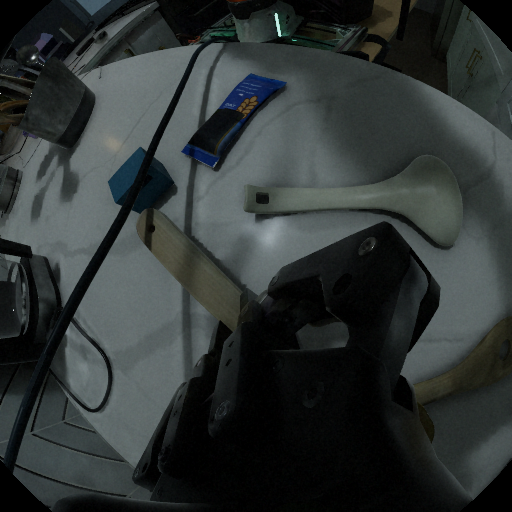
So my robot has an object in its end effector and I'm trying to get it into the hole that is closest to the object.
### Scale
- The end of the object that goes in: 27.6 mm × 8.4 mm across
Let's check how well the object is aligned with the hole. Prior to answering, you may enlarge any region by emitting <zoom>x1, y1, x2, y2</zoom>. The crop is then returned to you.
<zoom>90, 170, 290, 370</zoom>
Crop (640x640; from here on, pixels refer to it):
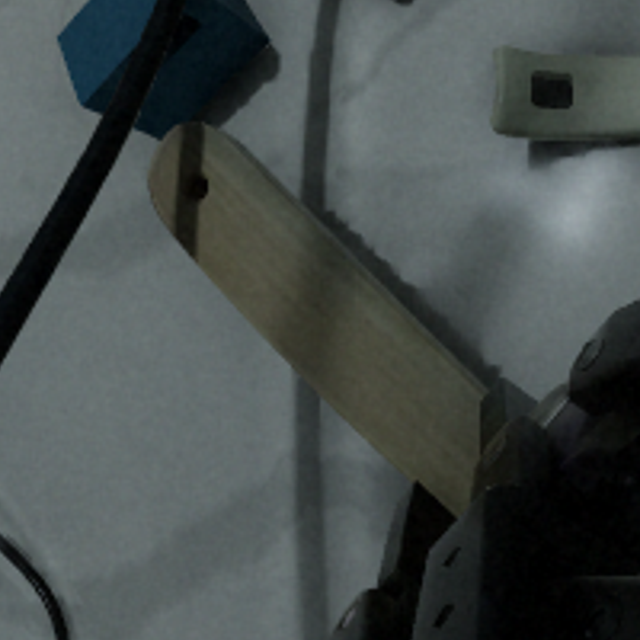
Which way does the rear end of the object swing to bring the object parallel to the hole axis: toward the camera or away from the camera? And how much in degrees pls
away, 4 degrees
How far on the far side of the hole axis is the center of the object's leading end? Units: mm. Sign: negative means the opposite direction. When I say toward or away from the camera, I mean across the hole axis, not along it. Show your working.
Leading end at (168, 144), hole at (160, 51)
Gap along the axis ≈ 39.6 mm
Pushed straight in, it lands at (126, 50)
Its miss has a component of 17.3 px toward the camera
Scale that way ≈ 2.37 px/mm
Offset = 17.3 / 2.37 = 7.3 mm
So: -7.3
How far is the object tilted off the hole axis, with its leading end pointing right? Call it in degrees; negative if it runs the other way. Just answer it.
-11
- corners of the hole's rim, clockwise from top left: (184, 11), (203, 24), (140, 89), (119, 79)
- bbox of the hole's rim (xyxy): [119, 11, 203, 89]
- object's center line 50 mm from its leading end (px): (278, 268)
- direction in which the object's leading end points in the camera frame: [-0.73, -0.64, 0.24]
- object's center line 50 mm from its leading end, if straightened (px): (247, 298)
